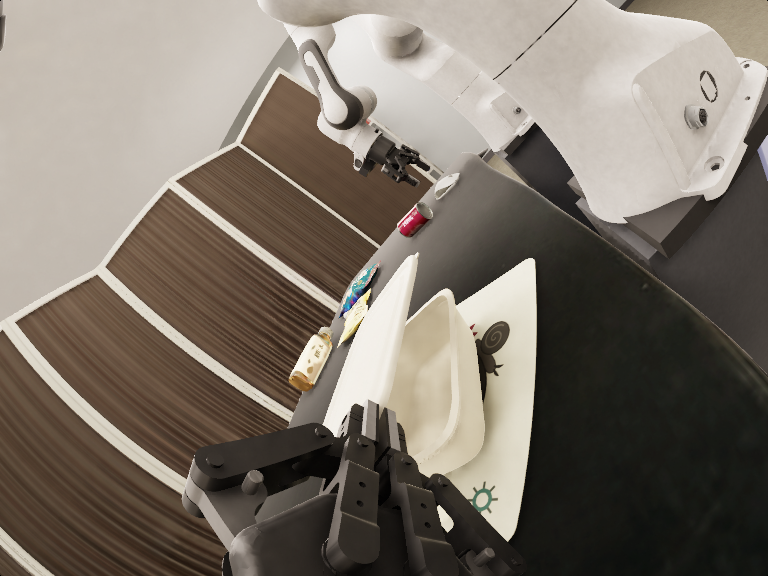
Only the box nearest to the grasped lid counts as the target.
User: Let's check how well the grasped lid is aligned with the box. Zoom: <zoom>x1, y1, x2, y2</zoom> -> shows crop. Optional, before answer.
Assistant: <zoom>290, 226, 640, 576</zoom>
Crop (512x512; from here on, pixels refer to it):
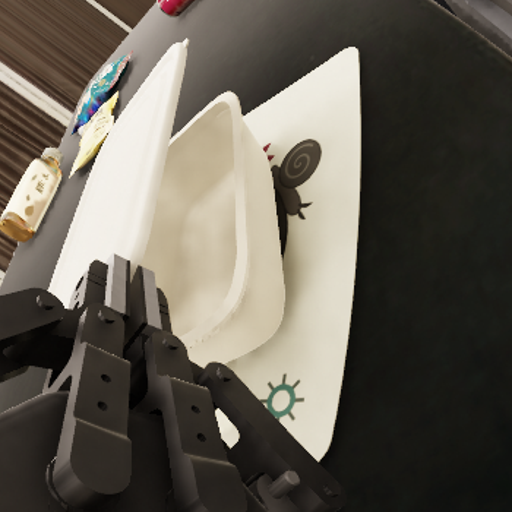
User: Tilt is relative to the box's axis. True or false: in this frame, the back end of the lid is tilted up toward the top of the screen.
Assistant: False
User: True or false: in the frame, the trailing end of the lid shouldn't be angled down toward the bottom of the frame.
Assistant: True
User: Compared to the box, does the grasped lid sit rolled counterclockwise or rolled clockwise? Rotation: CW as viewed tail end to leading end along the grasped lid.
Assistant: clockwise
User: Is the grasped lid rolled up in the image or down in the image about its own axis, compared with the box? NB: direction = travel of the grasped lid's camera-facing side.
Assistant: down
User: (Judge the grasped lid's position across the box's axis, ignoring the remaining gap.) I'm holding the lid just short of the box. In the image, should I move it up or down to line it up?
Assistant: up
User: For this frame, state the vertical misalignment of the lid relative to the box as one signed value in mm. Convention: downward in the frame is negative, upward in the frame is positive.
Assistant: -2.1 mm
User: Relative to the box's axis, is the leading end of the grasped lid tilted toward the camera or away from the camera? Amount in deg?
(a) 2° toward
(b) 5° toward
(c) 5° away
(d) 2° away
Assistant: b
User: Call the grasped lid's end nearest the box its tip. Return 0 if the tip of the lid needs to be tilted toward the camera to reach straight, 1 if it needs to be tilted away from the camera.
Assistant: 1
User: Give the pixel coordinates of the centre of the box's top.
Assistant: [167, 222]
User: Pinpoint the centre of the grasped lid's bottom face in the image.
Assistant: [117, 194]
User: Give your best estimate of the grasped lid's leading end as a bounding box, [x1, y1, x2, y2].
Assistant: [30, 27, 196, 372]
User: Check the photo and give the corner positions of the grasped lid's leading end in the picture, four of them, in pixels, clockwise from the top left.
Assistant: [196, 27], [136, 309], [30, 372], [109, 143]
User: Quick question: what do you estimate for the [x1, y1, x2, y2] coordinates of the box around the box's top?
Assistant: [87, 92, 247, 381]
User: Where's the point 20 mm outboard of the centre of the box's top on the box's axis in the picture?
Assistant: [139, 205]
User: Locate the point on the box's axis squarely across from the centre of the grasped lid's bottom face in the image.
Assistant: [119, 191]
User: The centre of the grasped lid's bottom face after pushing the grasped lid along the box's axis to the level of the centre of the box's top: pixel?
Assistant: [165, 225]
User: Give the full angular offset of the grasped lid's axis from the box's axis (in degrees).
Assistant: 8°
